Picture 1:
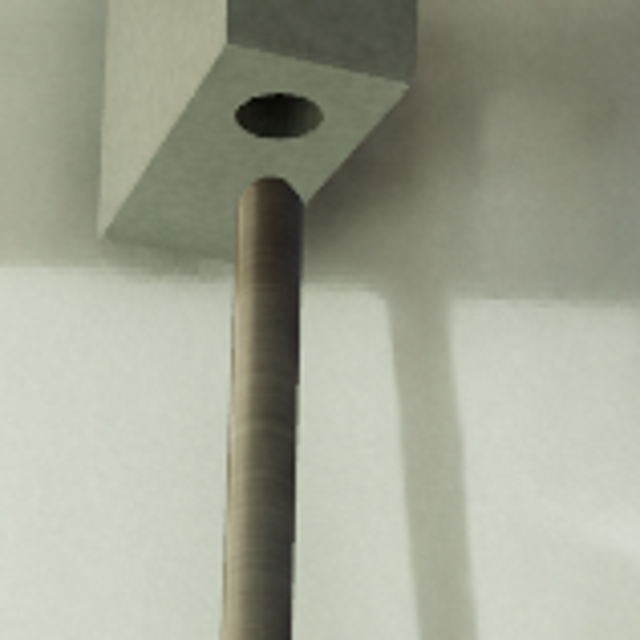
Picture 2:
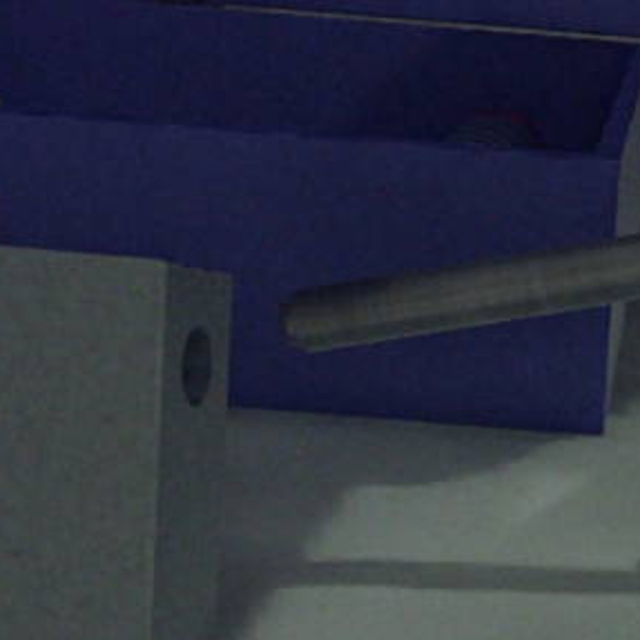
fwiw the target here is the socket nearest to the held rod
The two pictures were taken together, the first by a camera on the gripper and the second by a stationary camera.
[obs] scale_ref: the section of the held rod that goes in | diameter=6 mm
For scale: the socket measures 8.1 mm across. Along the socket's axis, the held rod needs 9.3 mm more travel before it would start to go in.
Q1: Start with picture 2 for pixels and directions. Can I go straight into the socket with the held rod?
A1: No. Swing the held rod's back end 13.6 degrees toward the bottom of the picture and 4.5 degrees away from the viewer, pivoting on its leading end. Shift the held rod 4.9 mm toward the bottom of the picture and 2.4 mm away from the viewer. Then guide it straight in.
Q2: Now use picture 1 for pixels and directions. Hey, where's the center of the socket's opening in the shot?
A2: (279,117)
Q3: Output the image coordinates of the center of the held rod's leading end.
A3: (270,189)
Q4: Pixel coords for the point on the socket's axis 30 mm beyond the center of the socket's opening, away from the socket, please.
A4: (264,440)
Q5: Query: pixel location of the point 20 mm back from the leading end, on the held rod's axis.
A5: (264,386)
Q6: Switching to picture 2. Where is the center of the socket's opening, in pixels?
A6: (197,366)
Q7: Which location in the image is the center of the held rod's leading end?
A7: (285,324)
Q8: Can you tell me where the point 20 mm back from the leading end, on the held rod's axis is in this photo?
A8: (483,291)
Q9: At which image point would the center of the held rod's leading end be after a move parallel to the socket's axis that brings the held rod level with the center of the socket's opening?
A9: (190,315)
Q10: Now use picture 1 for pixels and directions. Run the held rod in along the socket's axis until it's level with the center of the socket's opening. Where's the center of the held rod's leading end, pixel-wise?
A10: (275,85)
